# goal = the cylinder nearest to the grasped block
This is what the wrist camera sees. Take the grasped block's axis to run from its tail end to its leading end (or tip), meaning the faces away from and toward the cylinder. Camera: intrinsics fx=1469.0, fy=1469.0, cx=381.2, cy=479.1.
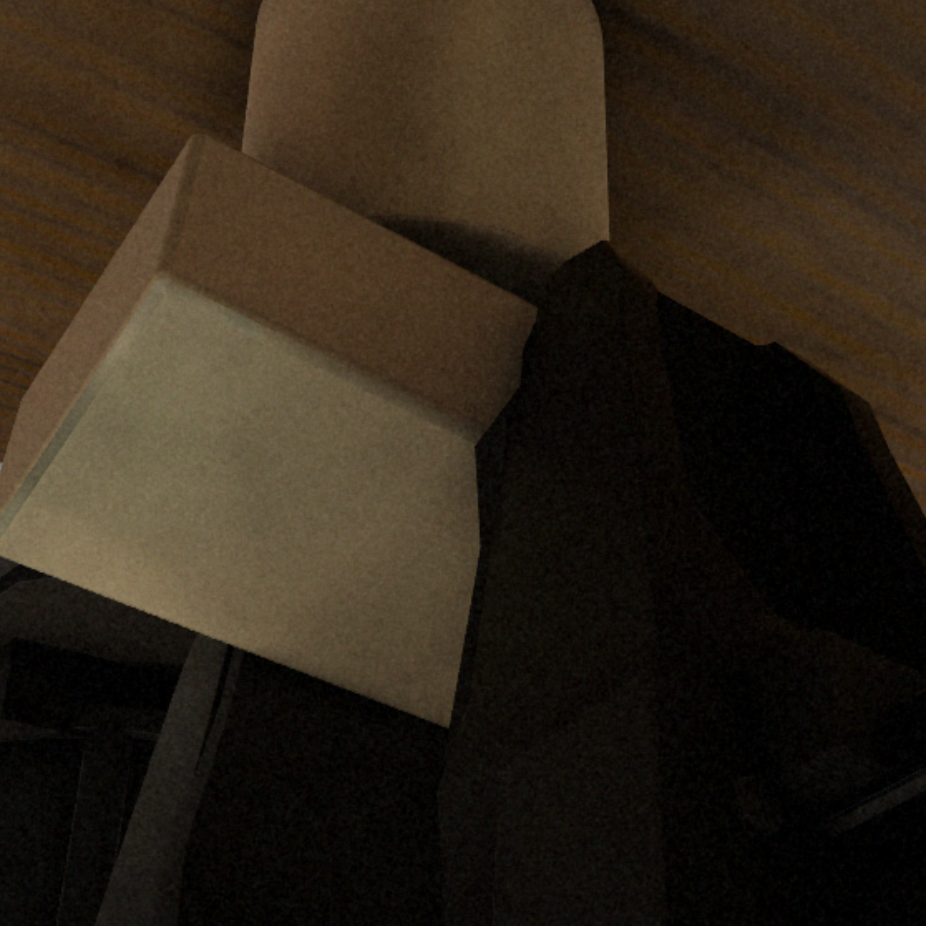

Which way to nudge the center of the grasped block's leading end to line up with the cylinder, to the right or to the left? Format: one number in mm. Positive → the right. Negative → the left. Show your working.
Leading end at [468, 450], cylinder at [418, 340]
Gap along the axis ≈ 7.3 mm
Pushed straight on, it lands at [470, 368]
Its miss has a component of 53.2 px to the right
Scale that way ≈ 12.94 px/mm
Offset = 53.2 / 12.94 = 4.1 mm
Final answer: -4.1
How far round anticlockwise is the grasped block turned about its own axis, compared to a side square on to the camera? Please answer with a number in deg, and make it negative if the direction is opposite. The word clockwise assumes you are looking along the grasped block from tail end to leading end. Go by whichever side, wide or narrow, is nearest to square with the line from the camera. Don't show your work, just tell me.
-32
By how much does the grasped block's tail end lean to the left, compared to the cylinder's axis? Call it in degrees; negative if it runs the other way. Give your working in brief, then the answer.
Leading end at [468, 450]
10 mm back along its center line: [464, 553]
If it were straight, that would be at [465, 570]
The difference has a component of 2.5 px to the left
At about 13.84 px/mm, that's 2.5 / 13.84 = 0.2 mm
Its tail end leans asin(0.2 / 10) = 1° that way, so its leading end points to the right
Final answer: 1
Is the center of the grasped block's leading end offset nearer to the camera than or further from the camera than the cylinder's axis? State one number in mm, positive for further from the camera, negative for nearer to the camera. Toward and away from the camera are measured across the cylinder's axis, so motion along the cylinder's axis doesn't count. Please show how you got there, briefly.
Leading end at [468, 450], cylinder at [418, 340]
Gap along the axis ≈ 7.3 mm
Pushed straight on, it lands at [470, 368]
Its miss has a component of 26.8 px further from the camera
Scale that way ≈ 6.93 px/mm
Offset = 26.8 / 6.93 = 3.9 mm
Final answer: 3.9
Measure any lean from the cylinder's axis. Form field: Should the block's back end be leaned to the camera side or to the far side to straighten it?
The back end should be leaned 13° to the far side.
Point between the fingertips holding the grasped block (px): [486, 498]
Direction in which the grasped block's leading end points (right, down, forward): [0.07, -0.76, 0.65]
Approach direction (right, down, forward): [0.05, -0.89, 0.46]
